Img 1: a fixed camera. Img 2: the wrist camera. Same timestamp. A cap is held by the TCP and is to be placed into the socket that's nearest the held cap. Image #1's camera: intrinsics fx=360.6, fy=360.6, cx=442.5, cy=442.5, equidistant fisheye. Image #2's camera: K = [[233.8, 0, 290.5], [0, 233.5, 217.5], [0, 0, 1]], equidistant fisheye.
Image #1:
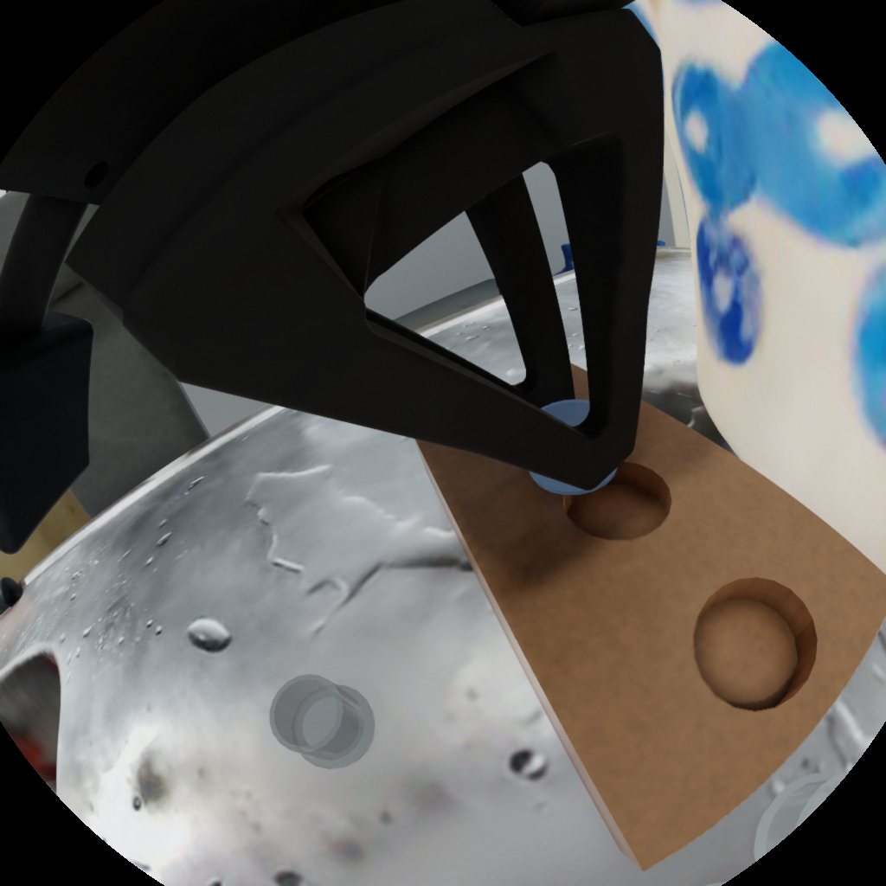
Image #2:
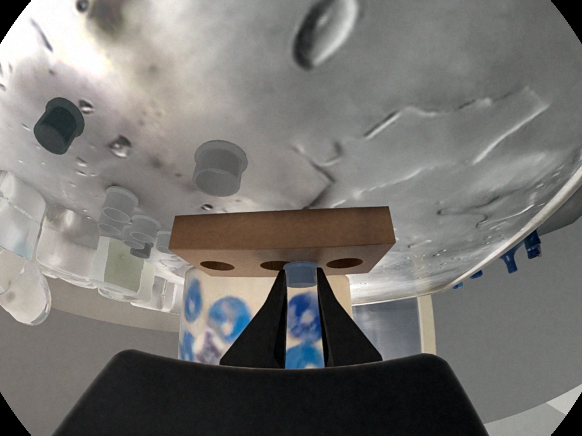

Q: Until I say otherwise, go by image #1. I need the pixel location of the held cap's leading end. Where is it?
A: [574, 464]
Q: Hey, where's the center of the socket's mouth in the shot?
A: [617, 496]
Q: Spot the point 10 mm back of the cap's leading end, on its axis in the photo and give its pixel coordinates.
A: [570, 430]
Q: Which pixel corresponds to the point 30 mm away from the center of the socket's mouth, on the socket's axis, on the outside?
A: [617, 372]
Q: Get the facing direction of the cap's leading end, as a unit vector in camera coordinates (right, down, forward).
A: [0.28, 0.82, 0.51]
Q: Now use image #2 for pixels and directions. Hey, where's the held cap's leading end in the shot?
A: [300, 265]
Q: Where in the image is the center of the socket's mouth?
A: [278, 266]
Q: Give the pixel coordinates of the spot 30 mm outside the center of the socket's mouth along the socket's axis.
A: [278, 311]
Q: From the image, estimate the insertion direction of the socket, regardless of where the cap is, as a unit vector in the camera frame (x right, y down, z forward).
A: [0.00, -0.89, 0.46]
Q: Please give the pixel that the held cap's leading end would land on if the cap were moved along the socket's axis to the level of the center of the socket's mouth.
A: [300, 264]
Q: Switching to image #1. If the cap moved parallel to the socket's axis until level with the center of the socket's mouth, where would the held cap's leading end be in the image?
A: [574, 467]
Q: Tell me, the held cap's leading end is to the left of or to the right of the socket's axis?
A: left
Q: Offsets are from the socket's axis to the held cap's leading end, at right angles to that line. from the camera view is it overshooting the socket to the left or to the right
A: to the left
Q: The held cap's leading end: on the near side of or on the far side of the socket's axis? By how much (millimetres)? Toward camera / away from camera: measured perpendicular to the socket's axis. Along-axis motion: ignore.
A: far side, 10.7 mm
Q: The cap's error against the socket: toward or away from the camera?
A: Away
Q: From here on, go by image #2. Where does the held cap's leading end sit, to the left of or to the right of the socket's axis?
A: right
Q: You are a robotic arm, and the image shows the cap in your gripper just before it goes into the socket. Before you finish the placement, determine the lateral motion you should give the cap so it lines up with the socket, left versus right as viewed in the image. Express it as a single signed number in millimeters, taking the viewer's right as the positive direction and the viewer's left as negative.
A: -14.5 mm
